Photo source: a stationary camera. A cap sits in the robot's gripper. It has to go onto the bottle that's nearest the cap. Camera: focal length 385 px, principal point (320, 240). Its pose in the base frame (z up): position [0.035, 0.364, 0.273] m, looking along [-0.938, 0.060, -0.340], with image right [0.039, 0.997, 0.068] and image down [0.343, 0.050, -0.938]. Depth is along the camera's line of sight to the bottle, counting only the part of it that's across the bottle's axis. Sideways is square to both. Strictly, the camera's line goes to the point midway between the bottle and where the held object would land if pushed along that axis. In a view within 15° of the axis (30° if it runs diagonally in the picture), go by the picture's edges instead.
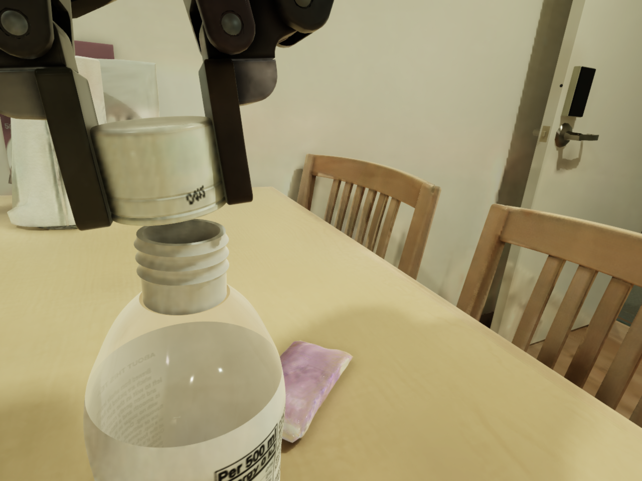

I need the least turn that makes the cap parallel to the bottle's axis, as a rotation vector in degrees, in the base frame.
[-6, -4, 0]
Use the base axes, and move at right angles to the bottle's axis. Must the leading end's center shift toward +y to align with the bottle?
Yes
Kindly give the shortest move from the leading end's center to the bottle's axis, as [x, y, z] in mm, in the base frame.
[-0.7, 2.6, 0.0]
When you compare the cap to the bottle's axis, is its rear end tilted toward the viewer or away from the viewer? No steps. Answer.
Toward
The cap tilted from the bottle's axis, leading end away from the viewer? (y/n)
Yes
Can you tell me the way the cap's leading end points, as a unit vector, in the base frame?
[-0.06, 0.11, -0.99]
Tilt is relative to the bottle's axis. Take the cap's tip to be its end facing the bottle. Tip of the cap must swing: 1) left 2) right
1
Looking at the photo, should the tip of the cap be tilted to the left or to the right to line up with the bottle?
To the left.
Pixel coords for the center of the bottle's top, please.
(182, 230)
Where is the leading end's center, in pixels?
(171, 205)
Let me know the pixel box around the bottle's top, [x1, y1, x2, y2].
[135, 218, 226, 246]
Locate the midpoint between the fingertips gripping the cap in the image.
(171, 209)
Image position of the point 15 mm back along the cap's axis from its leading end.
(160, 153)
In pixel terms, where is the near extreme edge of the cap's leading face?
(171, 224)
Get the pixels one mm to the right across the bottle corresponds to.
3.6
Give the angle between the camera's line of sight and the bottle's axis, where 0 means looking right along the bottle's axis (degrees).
71
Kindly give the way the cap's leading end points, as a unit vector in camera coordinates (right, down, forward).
[0.04, 0.91, 0.40]
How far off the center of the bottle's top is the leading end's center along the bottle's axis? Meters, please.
0.0077 m
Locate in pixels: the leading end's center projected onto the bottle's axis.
(181, 205)
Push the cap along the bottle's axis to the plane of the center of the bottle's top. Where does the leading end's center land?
(172, 231)
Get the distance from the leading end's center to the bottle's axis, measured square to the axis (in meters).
0.0027
